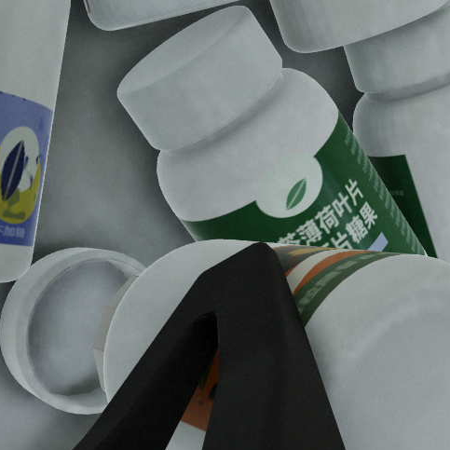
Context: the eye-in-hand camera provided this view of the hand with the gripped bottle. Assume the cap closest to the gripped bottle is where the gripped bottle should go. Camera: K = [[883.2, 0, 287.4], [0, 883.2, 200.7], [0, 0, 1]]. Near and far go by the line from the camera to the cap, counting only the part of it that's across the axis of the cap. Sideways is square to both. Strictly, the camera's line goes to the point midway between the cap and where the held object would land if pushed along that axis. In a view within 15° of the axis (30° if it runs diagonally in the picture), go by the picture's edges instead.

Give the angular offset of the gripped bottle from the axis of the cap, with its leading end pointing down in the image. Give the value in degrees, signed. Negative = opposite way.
1

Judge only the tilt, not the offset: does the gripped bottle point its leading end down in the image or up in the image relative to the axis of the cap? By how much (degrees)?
1 degree down

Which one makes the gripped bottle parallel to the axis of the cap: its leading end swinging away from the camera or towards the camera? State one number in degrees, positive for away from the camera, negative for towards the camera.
-1

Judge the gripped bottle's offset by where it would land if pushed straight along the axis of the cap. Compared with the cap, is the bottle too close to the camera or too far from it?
Too far

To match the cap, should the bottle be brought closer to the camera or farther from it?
Closer
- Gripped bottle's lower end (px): (165, 342)
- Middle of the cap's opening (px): (99, 332)
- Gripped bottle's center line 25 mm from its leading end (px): (226, 360)
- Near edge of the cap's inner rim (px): (32, 310)
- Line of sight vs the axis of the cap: 26 degrees
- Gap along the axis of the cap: 27 mm
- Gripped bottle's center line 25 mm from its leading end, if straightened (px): (227, 362)
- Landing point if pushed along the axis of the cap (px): (112, 325)
